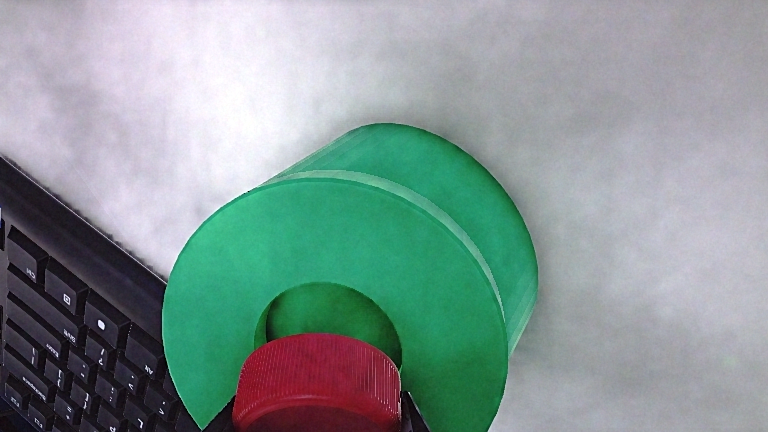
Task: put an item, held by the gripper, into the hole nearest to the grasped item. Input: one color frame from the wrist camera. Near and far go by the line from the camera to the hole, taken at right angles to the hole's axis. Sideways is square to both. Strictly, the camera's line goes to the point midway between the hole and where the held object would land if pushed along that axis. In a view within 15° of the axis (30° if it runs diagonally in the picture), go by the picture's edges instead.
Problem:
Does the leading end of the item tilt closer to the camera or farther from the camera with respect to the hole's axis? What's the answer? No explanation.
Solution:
Closer
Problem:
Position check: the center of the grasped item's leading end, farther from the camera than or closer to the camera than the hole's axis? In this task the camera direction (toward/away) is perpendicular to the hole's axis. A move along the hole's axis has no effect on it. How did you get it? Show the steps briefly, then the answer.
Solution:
Leading end at (320, 383), hole at (326, 353)
Gap along the axis ≈ 14.4 mm
Pushed straight in, it lands at (338, 347)
Its miss has a component of 10.0 px closer to the camera
Scale that way ≈ 4.02 px/mm
Offset = 10.0 / 4.02 = 2.5 mm
Final answer: Closer
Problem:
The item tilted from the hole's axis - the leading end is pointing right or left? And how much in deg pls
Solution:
19° left
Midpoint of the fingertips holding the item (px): (322, 412)
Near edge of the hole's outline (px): (357, 290)
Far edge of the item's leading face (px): (292, 421)
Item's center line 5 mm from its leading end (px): (318, 406)
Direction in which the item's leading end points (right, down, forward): [-0.01, -0.64, 0.77]
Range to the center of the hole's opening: 12.5 cm
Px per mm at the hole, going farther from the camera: 4.0
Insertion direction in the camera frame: [0.15, -0.24, 0.96]
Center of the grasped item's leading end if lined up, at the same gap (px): (308, 389)
